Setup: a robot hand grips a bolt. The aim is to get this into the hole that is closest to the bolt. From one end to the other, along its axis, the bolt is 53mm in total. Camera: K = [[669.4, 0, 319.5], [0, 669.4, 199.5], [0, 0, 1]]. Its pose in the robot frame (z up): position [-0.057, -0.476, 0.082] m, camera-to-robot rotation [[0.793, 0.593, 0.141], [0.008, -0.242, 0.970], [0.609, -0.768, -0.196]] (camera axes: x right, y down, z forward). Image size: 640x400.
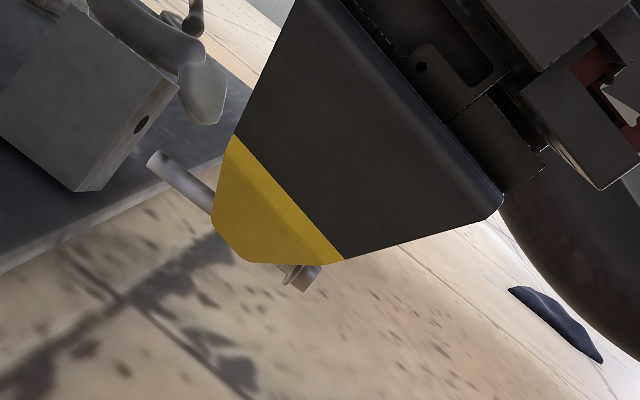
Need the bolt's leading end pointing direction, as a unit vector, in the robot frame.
[-0.99, 0.11, 0.00]

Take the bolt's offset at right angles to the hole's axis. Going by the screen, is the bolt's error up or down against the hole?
The error is down on the screen.

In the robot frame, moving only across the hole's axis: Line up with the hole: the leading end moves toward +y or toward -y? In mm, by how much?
+y, 7.1 mm

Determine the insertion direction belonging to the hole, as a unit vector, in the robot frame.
[-0.99, 0.12, 0.00]

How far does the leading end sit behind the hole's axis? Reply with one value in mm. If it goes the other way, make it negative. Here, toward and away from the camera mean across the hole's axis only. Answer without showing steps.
-5.9

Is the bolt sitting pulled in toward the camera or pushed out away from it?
Pulled in toward the camera, 5.9 mm.
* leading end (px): [153, 158]
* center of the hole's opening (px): [141, 124]
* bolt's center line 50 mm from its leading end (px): [303, 274]
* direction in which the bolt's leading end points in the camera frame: [-0.79, -0.61, -0.04]
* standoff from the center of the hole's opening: 9.4 mm
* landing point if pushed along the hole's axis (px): [124, 135]
